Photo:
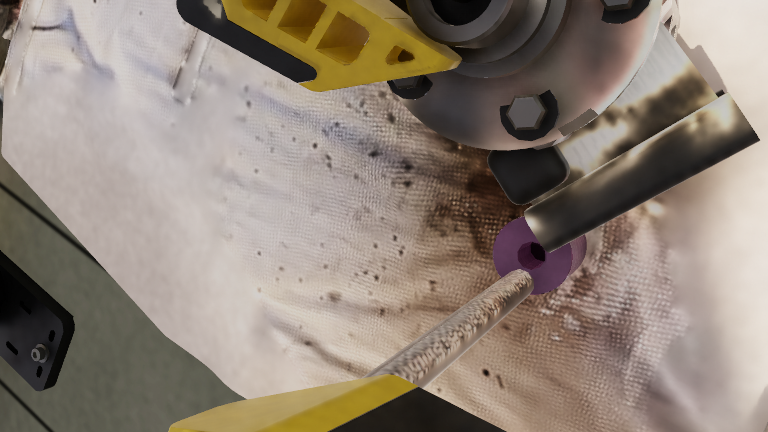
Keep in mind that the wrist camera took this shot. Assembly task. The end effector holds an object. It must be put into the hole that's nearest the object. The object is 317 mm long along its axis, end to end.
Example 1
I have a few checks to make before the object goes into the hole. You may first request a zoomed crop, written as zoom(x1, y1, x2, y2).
zoom(480, 230, 600, 350)
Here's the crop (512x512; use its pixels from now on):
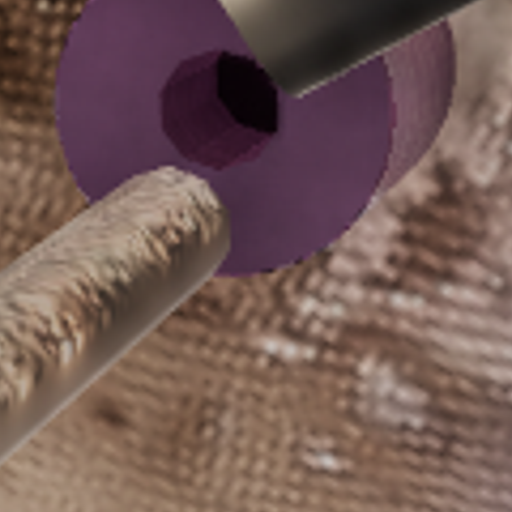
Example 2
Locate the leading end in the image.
(174, 224)
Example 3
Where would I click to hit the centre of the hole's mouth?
(218, 109)
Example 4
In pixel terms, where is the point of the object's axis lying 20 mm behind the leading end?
(113, 273)
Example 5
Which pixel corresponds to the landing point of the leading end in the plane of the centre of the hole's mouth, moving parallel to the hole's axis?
(234, 181)
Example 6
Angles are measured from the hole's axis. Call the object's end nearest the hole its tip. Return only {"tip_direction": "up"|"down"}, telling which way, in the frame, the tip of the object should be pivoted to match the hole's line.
{"tip_direction": "down"}
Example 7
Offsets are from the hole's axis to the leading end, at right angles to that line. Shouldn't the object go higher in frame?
Yes
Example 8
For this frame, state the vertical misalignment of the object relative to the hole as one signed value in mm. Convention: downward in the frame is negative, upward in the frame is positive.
-8 mm
